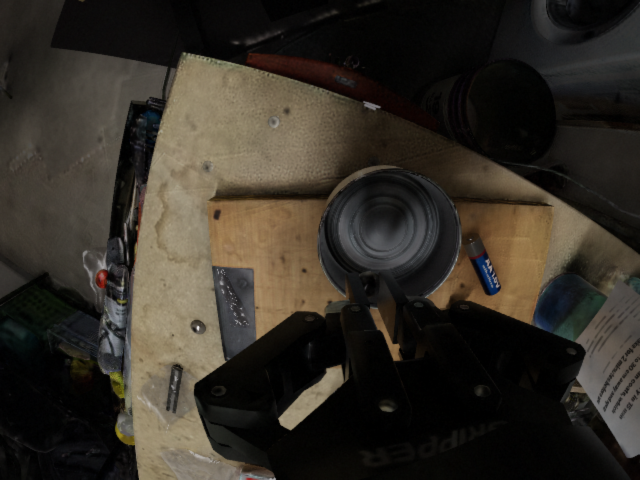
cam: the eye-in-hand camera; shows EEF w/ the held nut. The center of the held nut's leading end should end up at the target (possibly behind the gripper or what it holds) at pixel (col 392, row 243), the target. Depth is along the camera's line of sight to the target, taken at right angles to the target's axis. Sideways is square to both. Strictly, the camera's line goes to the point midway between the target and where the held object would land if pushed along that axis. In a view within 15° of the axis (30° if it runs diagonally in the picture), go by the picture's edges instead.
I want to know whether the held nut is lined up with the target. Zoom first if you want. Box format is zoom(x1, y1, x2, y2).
zoom(170, 100, 480, 410)
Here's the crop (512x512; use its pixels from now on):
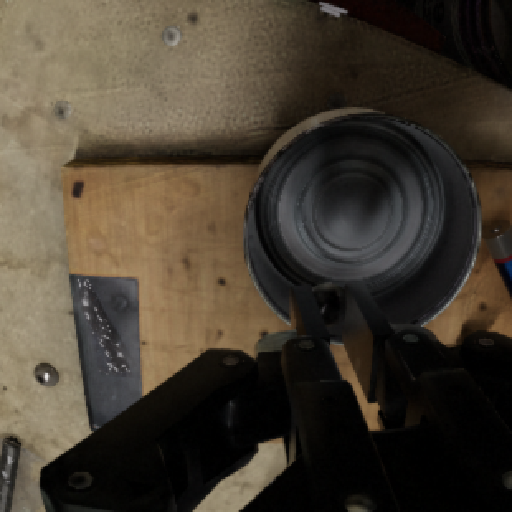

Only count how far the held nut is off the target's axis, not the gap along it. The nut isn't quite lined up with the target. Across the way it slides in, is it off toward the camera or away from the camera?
away

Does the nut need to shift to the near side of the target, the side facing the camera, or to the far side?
near

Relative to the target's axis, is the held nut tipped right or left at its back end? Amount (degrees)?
right, 4 degrees
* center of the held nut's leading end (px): [326, 304]
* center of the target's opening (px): [367, 237]
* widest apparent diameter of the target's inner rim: 236 px
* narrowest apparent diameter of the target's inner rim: 220 px
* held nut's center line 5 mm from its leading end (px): [329, 310]
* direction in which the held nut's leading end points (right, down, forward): [-0.03, -0.25, 0.97]
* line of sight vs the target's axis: 22 degrees
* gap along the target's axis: 18 mm
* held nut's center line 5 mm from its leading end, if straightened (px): [328, 311]
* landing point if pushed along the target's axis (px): [320, 281]
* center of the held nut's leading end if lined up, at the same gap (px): [377, 256]
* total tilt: 5 degrees
